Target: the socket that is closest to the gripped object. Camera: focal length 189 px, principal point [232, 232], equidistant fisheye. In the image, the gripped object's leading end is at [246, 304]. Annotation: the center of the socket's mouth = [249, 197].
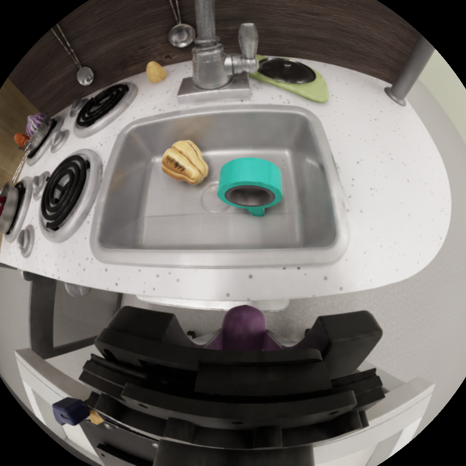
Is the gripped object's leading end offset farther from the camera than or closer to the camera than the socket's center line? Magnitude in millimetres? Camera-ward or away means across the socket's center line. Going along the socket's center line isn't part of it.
Unclear from this view: somewhere between 10.0 mm closer and 0.0 mm. I'd look again from closer, or from another side.
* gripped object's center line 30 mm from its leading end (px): [243, 338]
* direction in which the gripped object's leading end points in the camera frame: [0.08, -0.96, 0.27]
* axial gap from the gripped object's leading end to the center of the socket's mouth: 96.4 mm
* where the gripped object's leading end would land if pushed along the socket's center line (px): [251, 196]
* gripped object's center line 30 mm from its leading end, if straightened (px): [243, 338]
